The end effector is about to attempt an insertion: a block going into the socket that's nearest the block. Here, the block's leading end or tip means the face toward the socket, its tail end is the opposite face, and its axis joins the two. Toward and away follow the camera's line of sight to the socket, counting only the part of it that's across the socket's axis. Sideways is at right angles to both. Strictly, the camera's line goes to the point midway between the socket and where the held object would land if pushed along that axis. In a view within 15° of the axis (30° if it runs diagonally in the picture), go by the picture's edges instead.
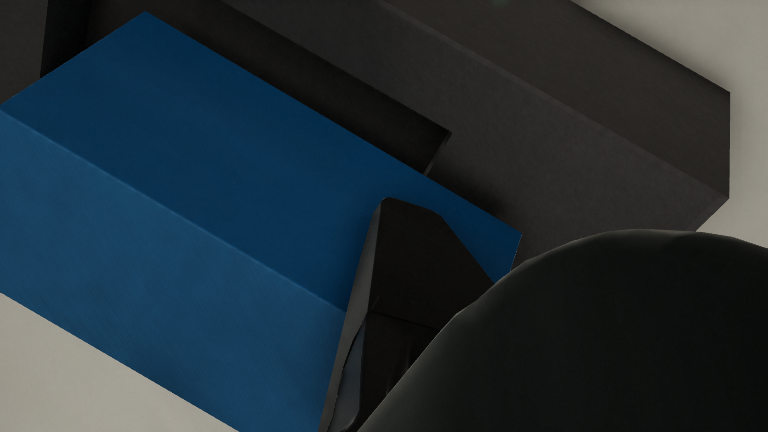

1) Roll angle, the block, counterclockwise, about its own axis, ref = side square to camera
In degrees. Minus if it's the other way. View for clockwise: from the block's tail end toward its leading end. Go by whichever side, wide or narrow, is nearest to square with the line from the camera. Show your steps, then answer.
Across its leading end, its midline runs from (124,92) to (472,297)
Square to the camera, that would run from (131,72) to (457,312)
So it's rolled about 8° counterclockwise
So: 8

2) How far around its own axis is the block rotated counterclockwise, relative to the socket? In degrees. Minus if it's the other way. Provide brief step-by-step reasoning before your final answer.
Across its leading end, its midline runs from (124,92) to (472,297)
Matched to the socket, that would run from (123,94) to (472,296)
So it's rolled about 1° clockwise
So: -1

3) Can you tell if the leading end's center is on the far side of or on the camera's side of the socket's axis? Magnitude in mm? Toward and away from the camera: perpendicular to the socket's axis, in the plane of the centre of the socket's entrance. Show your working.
Leading end at (298,195), socket at (228,104)
Gap along the axis ≈ 6.0 mm
Pushed straight in, it lands at (310,178)
Its miss has a component of 6.7 px away from the camera
Scale that way ≈ 3.65 px/mm
Offset = 6.7 / 3.65 = 1.8 mm
So: far side, 1.8 mm

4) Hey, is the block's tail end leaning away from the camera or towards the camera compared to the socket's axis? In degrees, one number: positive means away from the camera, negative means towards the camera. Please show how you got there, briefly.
If it were straight, the block would be seen about 45° from end-on
It's seen about 41° from end-on
Its tail end leans 45 - 41 = 4° towards the camera, so its leading end points away from the camera
So: -4

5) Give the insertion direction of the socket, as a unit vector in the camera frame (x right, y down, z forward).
[0.32, -0.60, 0.74]

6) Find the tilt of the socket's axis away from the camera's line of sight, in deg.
43 degrees

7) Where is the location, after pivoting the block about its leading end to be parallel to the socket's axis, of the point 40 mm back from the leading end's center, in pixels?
(199,337)
